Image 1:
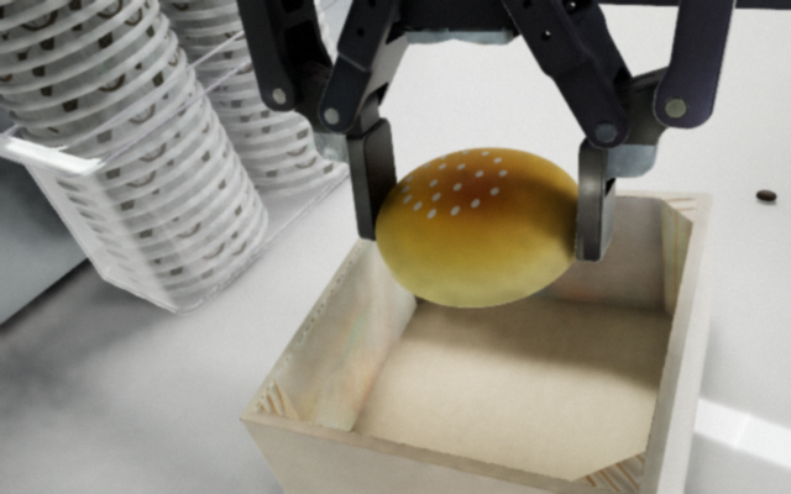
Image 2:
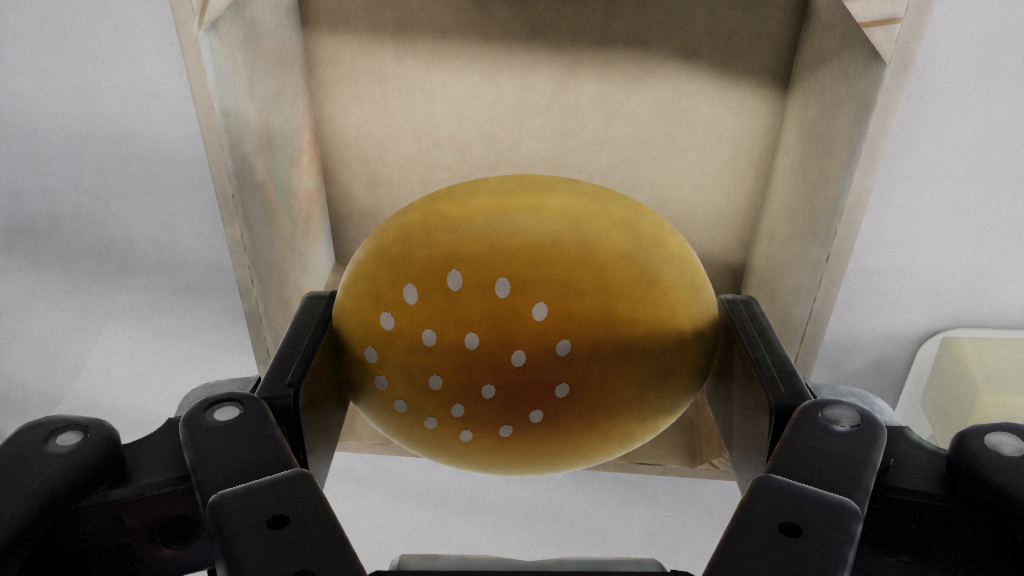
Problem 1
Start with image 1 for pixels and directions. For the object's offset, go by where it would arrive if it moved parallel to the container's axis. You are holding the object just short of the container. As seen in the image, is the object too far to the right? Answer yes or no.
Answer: Yes
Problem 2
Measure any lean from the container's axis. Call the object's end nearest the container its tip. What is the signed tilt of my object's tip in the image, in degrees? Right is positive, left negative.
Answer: -3°
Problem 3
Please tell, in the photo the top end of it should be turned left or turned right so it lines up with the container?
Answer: left
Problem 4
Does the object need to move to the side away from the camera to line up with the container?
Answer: No
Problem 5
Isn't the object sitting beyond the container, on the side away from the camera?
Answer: Yes
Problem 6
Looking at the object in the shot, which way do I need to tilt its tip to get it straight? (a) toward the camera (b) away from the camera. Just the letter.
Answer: a
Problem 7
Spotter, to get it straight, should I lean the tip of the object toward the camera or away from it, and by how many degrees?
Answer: Toward the camera, 4°
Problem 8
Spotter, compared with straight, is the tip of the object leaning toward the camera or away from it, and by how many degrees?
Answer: Away from the camera, 4°
